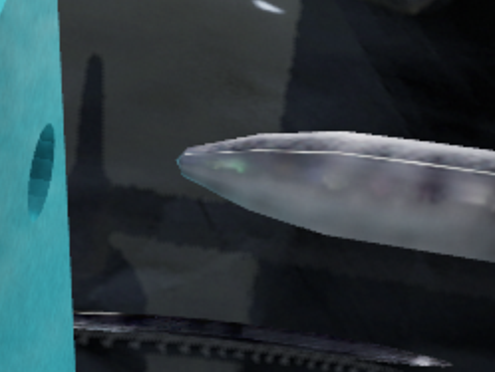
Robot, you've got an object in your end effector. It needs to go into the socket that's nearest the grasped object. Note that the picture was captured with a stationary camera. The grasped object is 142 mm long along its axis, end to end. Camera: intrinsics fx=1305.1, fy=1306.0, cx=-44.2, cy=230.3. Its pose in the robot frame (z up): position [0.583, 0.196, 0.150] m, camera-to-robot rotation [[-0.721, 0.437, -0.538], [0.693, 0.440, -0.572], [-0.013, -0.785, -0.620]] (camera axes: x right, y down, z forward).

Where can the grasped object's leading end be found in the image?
(176, 160)
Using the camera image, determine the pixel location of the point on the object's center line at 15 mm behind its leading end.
(321, 183)
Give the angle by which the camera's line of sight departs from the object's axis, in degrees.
83
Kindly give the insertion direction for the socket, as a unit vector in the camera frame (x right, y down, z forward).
[-0.94, -0.20, 0.27]
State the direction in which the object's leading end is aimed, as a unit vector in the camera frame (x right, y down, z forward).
[-0.95, -0.17, 0.27]
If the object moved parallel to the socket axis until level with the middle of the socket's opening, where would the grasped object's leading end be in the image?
(47, 137)
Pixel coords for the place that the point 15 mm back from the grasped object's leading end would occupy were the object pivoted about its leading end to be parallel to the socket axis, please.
(320, 187)
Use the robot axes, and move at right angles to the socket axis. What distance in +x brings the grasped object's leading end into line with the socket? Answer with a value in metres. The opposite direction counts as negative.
0.0019
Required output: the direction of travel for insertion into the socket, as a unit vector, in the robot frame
[0.45, -0.89, 0.00]
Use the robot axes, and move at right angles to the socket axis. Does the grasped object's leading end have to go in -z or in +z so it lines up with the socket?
-z
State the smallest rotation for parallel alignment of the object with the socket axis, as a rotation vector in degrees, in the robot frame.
[-1, -1, -1]
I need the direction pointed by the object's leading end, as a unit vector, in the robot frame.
[0.46, -0.89, -0.02]
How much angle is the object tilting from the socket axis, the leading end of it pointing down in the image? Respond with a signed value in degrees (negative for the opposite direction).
1
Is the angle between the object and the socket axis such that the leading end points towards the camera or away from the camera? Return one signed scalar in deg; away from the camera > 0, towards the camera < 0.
0
